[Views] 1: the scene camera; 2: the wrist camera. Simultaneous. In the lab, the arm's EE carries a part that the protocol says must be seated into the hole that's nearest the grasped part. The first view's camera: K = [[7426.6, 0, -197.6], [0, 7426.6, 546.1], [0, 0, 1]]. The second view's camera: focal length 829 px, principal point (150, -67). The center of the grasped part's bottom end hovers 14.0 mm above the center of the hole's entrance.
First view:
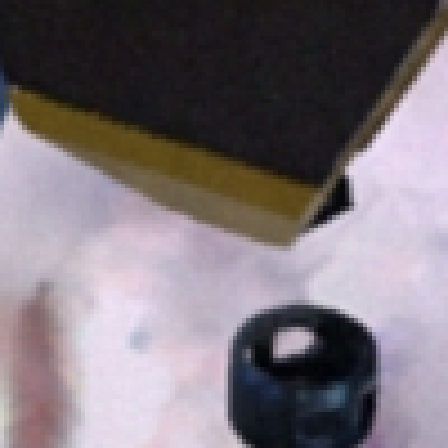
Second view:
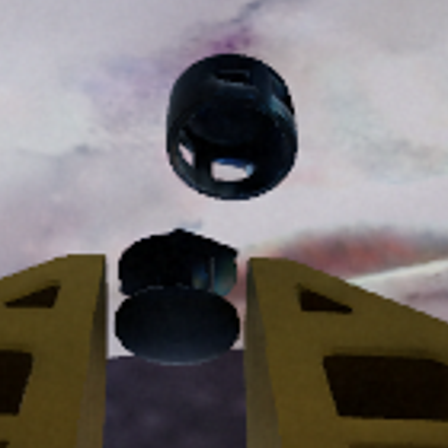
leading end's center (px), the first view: (293, 201)
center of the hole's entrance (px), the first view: (305, 346)
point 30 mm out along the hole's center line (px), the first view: (319, 123)
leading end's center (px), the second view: (177, 266)
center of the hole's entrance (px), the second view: (231, 151)
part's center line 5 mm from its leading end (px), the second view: (177, 310)
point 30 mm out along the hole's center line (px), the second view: (240, 364)
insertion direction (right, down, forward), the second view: [0.06, -0.39, 0.92]
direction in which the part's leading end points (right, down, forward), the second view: [0.03, -0.58, 0.81]
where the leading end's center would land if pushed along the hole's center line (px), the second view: (181, 181)
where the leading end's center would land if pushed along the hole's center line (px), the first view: (286, 303)
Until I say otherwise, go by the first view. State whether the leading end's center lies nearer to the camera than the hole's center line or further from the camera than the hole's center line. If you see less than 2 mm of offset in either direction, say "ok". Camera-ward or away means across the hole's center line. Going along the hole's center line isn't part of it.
further
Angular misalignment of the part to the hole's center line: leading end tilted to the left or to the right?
right
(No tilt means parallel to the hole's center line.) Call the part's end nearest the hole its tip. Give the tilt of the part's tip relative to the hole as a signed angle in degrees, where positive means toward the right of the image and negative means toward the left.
+12°
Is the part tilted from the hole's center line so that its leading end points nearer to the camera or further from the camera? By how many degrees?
nearer, 3°
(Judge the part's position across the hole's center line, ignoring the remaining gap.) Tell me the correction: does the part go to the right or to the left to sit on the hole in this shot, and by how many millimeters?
To the right, 2.3 millimeters
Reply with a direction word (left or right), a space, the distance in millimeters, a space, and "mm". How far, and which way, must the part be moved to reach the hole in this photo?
right 2.3 mm
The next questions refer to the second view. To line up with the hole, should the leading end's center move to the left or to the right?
right
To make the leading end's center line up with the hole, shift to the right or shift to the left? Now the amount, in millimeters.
right, 6.2 mm
